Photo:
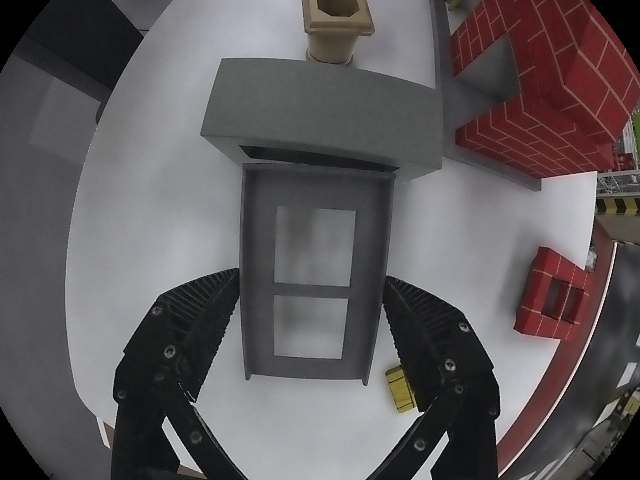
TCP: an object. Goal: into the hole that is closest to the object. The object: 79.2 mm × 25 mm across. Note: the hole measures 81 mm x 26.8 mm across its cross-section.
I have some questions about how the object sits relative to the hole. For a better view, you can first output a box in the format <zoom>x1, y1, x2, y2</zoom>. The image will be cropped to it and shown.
<zoom>100, 70, 450, 420</zoom>
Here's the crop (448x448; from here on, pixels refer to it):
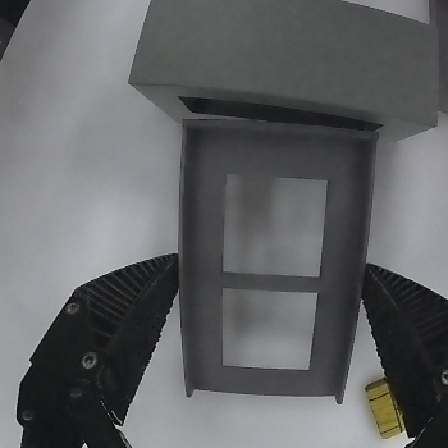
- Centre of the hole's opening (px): (280, 115)
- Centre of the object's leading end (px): (280, 126)
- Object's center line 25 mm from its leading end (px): (276, 184)
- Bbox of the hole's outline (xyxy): [177, 96, 384, 136]
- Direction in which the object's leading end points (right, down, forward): [0.06, -0.99, -0.14]
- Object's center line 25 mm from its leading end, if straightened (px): (272, 184)
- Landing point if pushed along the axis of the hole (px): (281, 118)
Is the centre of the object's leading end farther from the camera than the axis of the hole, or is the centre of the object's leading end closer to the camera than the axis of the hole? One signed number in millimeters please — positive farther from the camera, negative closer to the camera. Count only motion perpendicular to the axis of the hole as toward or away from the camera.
5.1
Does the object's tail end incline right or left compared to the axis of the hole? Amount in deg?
4° right
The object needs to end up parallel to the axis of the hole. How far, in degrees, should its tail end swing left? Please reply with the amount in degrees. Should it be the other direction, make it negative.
4
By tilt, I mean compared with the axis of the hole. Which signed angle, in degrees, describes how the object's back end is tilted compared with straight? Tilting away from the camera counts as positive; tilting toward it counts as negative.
+4°
